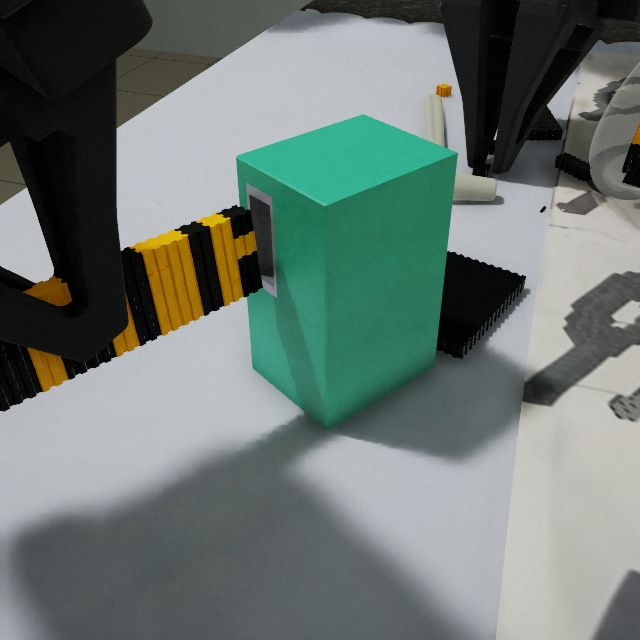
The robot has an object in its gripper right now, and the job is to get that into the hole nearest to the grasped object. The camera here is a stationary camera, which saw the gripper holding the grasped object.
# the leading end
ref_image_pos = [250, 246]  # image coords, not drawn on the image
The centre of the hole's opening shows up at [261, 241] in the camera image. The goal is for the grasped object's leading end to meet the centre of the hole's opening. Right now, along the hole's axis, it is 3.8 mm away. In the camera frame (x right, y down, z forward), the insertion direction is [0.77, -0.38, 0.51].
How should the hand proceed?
Turn the object 7° clockwise, as seen from its back end. Then guide it straight in.

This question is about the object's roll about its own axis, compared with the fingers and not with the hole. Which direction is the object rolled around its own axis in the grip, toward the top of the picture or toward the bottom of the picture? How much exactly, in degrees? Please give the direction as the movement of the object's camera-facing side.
7° up

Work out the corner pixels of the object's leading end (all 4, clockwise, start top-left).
[237, 203], [252, 210], [263, 287], [249, 279]

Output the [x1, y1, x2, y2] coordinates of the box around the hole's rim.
[248, 193, 274, 287]

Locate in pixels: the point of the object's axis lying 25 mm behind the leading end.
[170, 281]

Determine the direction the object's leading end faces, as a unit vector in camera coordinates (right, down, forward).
[0.76, -0.40, 0.51]

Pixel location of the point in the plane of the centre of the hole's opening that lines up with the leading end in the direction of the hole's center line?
[262, 242]

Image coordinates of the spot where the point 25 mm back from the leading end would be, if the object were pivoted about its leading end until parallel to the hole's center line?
[170, 279]

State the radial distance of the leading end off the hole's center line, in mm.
0.1

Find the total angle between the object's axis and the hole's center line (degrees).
1
